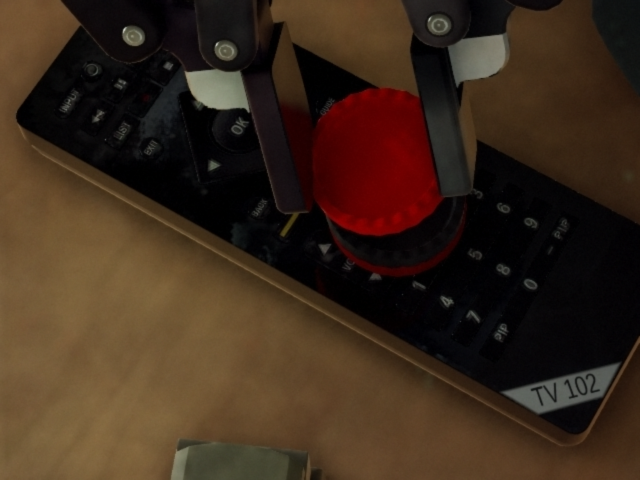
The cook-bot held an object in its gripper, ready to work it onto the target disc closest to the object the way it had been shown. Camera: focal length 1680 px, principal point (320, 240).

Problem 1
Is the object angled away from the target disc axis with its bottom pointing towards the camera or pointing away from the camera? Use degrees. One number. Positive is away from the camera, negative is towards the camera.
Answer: 5
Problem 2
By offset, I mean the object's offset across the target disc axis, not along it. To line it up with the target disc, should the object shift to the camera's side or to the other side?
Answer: the other side
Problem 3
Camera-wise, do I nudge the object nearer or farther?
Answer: farther
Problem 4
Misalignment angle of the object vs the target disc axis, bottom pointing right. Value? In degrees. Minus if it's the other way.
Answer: 12
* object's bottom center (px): (382, 166)
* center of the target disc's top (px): (394, 193)
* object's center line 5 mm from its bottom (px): (377, 158)
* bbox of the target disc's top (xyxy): [324, 130, 465, 259]
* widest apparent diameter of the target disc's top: 142 px
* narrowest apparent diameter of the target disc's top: 128 px
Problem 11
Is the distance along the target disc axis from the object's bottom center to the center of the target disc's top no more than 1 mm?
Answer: no
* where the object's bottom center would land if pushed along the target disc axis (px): (381, 197)
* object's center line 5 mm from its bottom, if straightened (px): (382, 156)
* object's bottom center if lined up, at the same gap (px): (396, 162)
